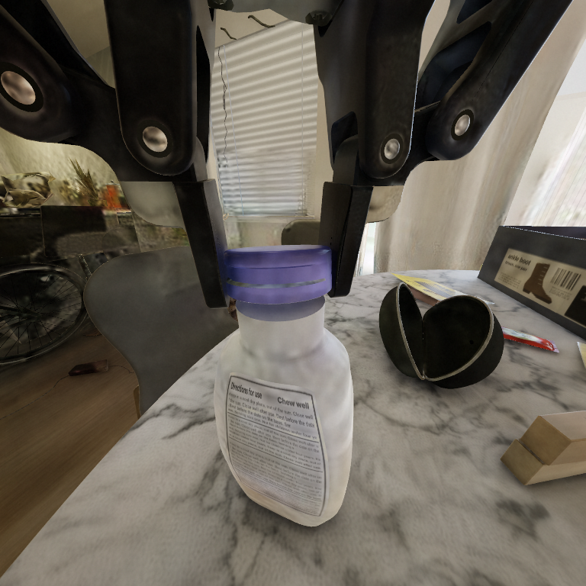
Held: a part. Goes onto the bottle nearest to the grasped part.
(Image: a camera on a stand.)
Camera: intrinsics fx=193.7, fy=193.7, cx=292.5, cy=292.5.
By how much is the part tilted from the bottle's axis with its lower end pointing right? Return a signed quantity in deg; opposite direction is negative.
0
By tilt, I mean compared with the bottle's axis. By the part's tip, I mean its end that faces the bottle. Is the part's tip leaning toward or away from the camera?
It's leaning toward the camera.
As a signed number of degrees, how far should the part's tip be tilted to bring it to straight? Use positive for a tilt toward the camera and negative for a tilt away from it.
-8°
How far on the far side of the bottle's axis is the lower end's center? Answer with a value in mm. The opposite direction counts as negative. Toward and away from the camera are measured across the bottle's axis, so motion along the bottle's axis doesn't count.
0.0
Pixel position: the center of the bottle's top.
[280, 297]
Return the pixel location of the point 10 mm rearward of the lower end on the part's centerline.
[278, 261]
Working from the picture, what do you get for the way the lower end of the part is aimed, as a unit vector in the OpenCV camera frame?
[0.04, 0.96, 0.28]
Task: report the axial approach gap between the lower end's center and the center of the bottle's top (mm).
4.4
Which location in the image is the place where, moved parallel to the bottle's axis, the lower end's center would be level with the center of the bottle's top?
[280, 297]
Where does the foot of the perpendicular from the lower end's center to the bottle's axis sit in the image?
[279, 287]
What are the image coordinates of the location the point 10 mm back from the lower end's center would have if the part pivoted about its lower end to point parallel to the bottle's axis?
[278, 262]
